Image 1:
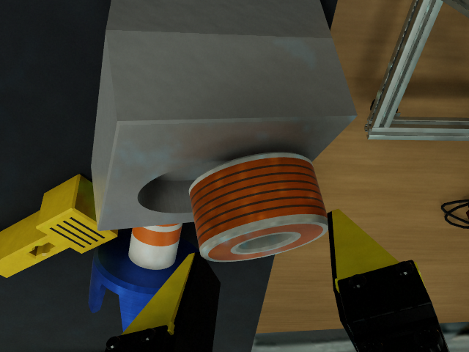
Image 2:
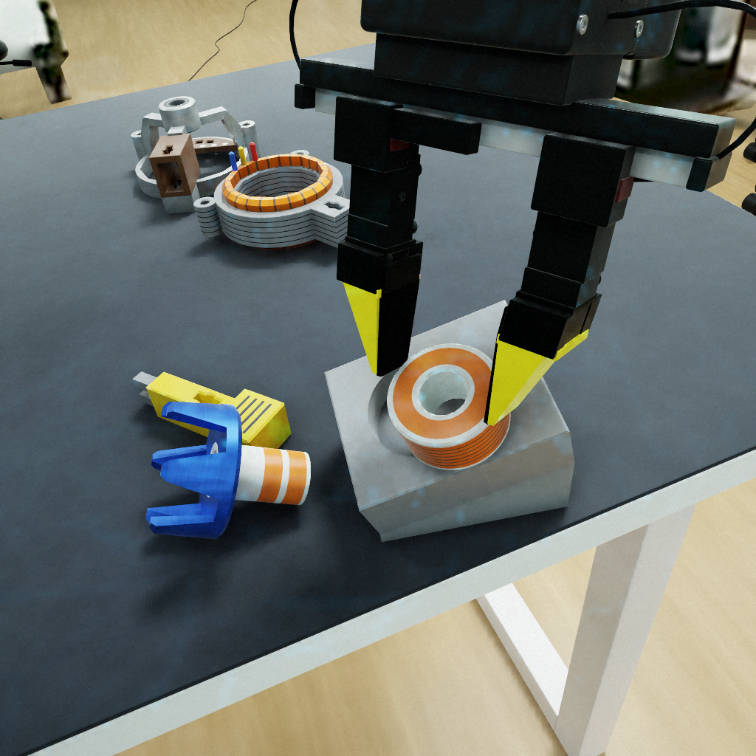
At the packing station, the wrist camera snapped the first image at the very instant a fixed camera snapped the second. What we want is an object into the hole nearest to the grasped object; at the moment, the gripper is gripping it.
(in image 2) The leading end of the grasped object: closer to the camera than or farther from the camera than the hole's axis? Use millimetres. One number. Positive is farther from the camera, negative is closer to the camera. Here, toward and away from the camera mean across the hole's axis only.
-14.7
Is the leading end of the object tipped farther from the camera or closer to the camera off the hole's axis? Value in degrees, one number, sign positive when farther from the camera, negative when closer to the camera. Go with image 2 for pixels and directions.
0.5
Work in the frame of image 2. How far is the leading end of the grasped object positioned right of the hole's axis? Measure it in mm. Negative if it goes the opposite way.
9.5
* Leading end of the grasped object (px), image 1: (250, 179)
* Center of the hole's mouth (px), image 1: (204, 189)
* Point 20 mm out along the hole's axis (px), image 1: (214, 242)
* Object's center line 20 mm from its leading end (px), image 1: (263, 233)
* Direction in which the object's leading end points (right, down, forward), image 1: [-0.20, -0.91, 0.36]
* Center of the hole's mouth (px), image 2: (422, 404)
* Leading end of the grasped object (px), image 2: (455, 420)
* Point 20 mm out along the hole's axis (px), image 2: (409, 379)
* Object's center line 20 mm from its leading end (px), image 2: (444, 396)
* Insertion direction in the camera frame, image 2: [0.30, 0.51, 0.81]
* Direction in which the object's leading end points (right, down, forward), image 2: [0.30, 0.50, 0.81]
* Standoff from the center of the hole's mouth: 1.7 mm
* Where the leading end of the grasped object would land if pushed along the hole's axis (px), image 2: (456, 421)
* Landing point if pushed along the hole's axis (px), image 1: (249, 174)
